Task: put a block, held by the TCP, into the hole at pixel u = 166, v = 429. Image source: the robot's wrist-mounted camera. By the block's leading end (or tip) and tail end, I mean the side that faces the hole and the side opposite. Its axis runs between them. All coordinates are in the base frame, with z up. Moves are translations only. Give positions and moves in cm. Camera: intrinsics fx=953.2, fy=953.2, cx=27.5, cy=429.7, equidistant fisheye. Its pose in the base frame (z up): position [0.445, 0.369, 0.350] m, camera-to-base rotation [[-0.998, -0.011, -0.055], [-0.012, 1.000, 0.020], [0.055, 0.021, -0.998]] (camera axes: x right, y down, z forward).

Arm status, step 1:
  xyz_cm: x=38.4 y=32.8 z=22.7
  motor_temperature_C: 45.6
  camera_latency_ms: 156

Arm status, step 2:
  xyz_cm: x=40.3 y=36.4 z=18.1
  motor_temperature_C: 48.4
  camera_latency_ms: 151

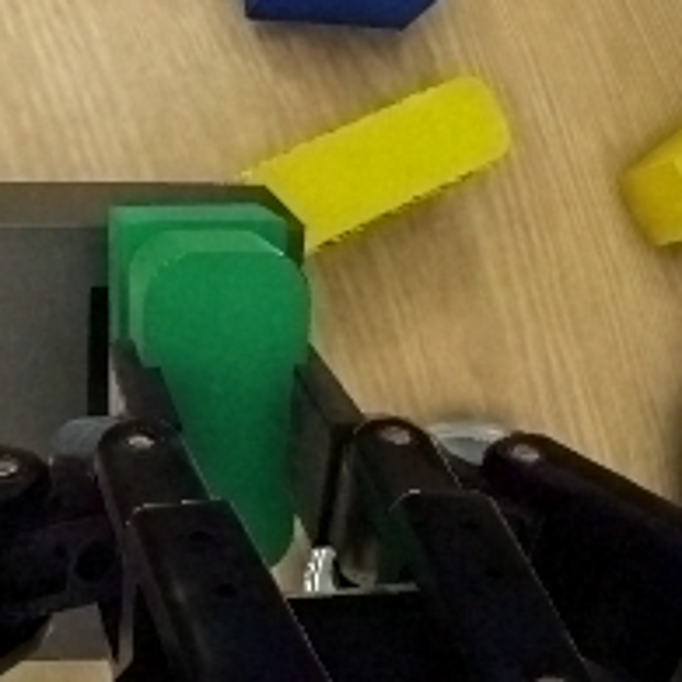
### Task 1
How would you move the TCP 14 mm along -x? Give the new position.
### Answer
x=38.9 y=36.4 z=18.1
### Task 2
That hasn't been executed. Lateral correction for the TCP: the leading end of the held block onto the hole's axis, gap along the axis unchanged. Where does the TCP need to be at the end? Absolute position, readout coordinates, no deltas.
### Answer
x=40.4 y=38.2 z=17.2
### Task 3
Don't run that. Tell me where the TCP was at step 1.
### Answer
x=38.4 y=32.8 z=22.7
